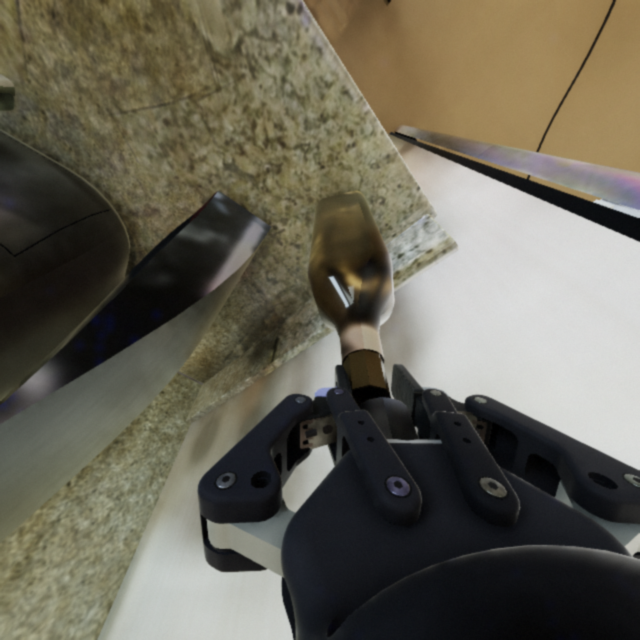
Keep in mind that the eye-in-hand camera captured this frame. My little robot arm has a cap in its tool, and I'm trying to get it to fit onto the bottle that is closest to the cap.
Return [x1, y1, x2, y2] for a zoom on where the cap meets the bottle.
[320, 370, 440, 490]
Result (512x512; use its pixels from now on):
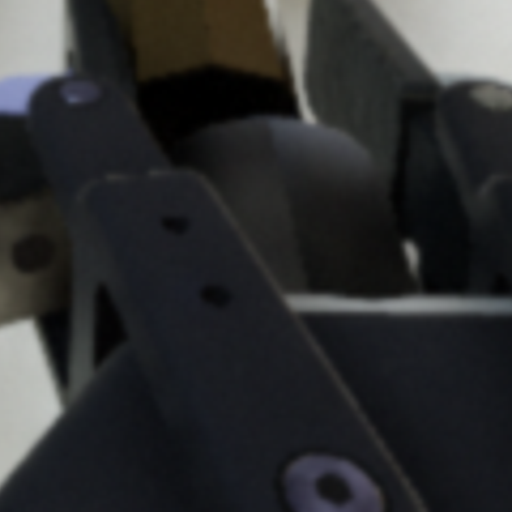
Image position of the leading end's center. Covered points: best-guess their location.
x=255, y=188
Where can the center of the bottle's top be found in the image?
x=204, y=121
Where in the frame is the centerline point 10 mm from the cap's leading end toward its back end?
x=270, y=261
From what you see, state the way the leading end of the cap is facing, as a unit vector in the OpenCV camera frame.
[0.01, -0.57, 0.82]
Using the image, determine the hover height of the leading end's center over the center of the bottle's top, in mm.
8.1 mm
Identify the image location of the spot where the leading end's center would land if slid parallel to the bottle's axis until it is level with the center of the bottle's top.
x=245, y=131
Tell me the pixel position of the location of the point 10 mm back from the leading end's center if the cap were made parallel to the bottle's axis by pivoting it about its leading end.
x=268, y=265
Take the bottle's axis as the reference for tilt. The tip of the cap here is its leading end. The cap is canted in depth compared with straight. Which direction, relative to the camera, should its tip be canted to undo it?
Toward the camera
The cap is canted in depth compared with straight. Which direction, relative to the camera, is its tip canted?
Away from the camera
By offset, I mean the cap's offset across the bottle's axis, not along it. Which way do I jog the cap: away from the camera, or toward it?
toward
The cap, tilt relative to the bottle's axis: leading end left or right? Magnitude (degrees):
left, 2°
